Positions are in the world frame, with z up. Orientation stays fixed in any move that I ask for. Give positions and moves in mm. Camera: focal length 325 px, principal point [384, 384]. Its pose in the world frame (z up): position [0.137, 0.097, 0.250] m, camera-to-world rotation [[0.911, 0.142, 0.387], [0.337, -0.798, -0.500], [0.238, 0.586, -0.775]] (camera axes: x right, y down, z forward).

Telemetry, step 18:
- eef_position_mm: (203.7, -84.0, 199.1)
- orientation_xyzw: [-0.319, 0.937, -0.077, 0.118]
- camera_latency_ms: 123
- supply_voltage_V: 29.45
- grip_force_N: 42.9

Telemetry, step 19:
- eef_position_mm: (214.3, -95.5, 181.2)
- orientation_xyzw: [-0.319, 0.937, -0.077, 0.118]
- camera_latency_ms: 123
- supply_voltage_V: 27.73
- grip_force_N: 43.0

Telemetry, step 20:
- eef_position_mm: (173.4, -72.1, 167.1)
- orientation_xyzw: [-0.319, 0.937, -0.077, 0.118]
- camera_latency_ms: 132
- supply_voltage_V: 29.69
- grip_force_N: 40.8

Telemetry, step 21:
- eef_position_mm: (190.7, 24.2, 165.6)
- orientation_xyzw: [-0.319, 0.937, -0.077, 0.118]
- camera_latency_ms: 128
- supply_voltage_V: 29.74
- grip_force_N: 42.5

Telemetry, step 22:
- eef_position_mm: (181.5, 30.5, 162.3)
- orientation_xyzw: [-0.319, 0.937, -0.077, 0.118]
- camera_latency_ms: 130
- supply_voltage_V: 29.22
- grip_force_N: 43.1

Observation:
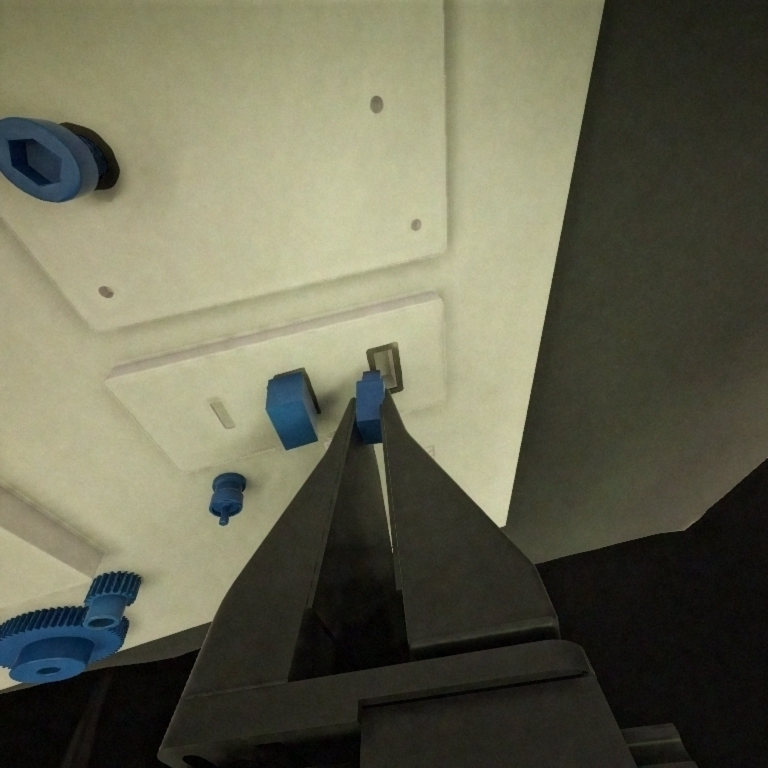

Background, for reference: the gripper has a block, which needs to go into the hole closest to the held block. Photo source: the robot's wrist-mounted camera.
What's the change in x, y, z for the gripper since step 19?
(-32.8, 126.0, -18.9)
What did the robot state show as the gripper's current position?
(181.5, 30.5, 162.3)
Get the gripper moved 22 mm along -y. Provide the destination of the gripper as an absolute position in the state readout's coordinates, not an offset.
(181.5, 8.5, 162.3)
